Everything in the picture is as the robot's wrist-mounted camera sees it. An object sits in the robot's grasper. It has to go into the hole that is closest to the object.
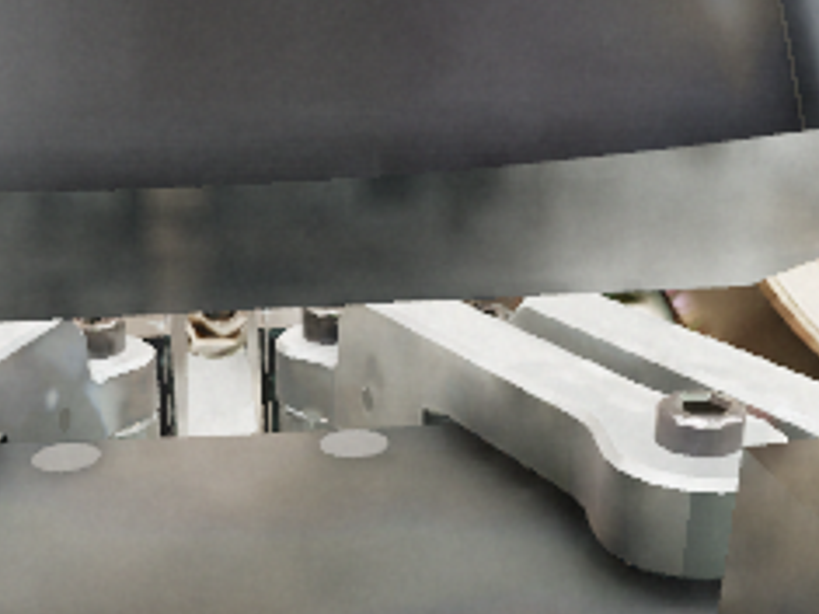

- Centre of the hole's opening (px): (210,367)
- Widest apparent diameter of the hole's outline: 109 px
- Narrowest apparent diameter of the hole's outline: 99 px
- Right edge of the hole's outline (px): (262,372)
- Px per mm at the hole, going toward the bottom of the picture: 5.5
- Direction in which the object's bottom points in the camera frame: [-0.09, 0.13, 0.99]
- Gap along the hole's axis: 20.6 mm
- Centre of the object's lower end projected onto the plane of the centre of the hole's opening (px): (185,356)

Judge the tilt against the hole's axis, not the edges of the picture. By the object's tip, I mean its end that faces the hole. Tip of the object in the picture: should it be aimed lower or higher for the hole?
lower

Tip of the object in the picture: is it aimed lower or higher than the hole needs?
higher

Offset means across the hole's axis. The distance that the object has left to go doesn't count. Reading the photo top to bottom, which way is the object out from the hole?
Toward the top
